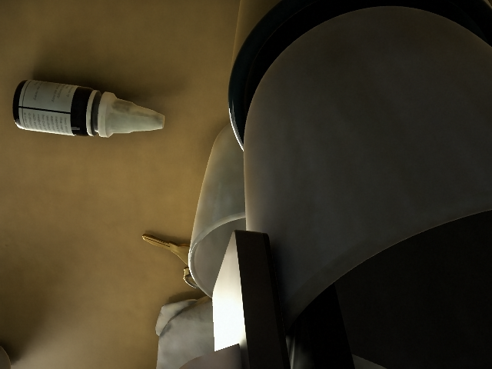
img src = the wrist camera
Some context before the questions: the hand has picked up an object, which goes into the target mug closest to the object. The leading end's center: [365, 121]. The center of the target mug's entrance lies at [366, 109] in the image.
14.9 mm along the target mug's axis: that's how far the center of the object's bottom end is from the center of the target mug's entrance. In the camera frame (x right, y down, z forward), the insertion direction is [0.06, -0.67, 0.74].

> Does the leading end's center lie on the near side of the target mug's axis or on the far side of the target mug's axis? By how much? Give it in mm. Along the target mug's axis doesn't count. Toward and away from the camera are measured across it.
6.2 mm to the near side
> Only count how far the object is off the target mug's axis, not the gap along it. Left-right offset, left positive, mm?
1.0 mm
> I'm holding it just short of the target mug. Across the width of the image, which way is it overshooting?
To the left.
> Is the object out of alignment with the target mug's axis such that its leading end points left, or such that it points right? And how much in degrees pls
9 degrees left
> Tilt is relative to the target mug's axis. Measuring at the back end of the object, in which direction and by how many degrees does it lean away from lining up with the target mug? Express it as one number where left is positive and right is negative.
-9°
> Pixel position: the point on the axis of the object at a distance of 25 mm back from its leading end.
[389, 170]
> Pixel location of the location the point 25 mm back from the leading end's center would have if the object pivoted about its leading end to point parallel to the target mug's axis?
[374, 173]
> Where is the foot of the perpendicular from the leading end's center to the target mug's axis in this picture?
[371, 135]
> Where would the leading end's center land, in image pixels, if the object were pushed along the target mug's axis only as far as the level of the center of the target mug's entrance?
[361, 95]
